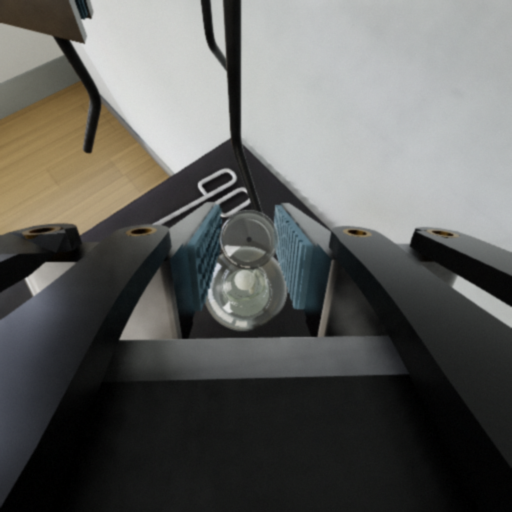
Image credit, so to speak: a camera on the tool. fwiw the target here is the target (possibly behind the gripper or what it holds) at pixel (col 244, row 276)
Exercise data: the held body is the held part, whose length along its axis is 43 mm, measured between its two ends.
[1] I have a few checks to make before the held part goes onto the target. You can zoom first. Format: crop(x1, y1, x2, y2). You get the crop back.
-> crop(180, 200, 300, 320)
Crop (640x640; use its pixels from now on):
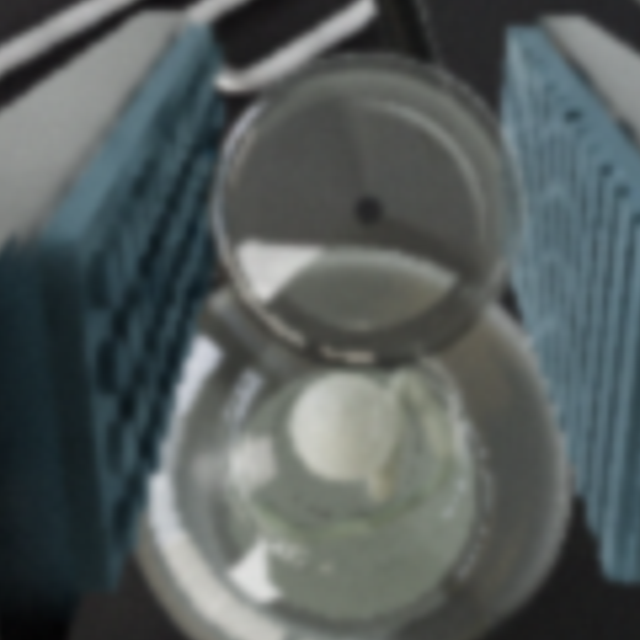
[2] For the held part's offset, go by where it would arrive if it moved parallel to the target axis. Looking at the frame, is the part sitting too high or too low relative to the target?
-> Too high
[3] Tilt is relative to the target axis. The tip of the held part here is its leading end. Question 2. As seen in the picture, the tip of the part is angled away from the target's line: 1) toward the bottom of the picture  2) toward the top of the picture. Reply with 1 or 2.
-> 2
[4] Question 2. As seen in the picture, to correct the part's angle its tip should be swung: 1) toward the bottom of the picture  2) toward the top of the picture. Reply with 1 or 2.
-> 1
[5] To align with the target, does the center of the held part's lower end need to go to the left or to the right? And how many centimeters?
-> 0.33 cm left
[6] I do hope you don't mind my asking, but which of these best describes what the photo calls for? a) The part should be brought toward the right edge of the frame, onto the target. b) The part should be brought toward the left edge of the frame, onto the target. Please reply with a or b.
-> b
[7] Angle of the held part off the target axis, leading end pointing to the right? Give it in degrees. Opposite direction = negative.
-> -1
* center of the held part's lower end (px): (363, 222)
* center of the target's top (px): (342, 406)
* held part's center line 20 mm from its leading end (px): (365, 218)
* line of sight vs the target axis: 11°
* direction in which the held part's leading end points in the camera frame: [-0.05, -0.05, 1.00]
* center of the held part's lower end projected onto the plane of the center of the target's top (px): (364, 345)
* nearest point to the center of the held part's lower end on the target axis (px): (332, 307)
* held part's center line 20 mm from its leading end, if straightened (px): (362, 148)
